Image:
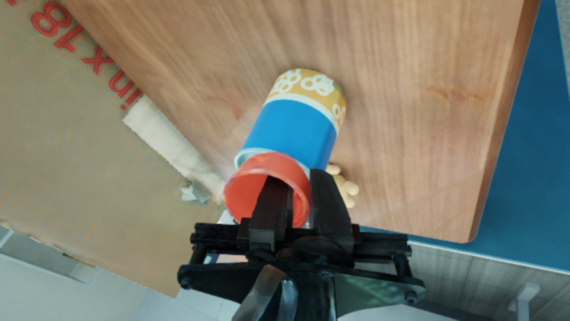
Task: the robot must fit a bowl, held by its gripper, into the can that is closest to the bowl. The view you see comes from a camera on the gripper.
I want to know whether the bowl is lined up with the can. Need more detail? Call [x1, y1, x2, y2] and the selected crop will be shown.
[160, 20, 390, 250]
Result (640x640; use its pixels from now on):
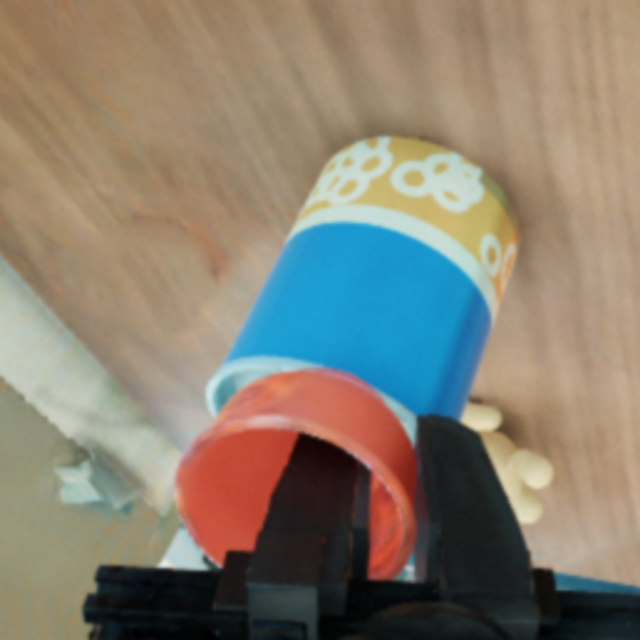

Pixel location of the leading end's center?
[330, 418]

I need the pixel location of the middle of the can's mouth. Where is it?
[322, 442]

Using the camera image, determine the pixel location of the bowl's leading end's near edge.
[350, 369]

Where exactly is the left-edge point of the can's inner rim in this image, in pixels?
[213, 395]

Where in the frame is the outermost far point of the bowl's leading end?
[312, 463]

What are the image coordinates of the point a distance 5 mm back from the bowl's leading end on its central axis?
[325, 432]

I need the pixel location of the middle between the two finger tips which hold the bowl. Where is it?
[394, 457]

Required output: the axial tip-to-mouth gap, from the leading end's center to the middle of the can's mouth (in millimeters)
7.9 mm

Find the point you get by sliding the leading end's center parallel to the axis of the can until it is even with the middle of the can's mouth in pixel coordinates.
[343, 389]

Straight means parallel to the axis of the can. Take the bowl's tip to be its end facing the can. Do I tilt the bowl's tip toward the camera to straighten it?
Yes.

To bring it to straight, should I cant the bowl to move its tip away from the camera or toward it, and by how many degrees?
Tip toward the camera, 23°

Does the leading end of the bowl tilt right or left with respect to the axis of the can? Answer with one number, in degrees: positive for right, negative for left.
-1

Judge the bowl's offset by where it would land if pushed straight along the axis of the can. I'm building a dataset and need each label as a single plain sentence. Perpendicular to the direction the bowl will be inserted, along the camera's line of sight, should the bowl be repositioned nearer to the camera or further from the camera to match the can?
It should be repositioned further from the camera.

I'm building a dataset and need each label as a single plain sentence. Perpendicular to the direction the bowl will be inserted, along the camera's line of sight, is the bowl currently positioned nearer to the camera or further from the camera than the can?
It is positioned nearer to the camera.
